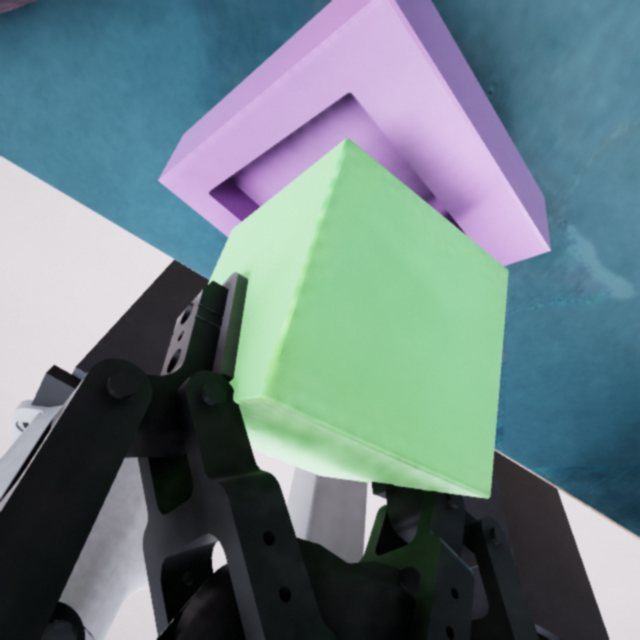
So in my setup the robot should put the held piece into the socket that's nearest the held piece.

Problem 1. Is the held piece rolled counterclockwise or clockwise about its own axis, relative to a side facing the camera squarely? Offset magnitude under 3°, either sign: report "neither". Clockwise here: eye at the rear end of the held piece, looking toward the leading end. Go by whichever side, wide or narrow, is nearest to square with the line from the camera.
Clockwise
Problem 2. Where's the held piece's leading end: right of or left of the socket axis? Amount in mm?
Right, 11.3 mm
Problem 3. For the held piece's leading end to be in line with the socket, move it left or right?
Left
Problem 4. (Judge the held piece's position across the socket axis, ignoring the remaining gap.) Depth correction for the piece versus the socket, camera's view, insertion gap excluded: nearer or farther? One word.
farther
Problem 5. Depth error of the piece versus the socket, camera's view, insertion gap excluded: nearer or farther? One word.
nearer
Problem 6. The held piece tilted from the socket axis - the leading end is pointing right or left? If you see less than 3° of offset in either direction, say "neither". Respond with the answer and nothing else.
Right
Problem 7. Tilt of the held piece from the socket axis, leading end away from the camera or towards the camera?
Towards
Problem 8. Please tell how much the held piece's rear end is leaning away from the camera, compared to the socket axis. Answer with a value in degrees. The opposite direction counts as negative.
9
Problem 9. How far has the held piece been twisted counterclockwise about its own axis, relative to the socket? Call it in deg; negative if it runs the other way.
10
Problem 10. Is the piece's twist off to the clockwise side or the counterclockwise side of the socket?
counterclockwise
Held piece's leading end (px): [360, 247]
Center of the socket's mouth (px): [335, 213]
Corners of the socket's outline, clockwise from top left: [207, 192], [352, 88], [466, 236], [324, 291]
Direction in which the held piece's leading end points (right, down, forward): [0.28, -0.87, 0.41]
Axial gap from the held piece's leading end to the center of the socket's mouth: 21.6 mm
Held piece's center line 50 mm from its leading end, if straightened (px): [337, 377]
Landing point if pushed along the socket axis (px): [367, 204]
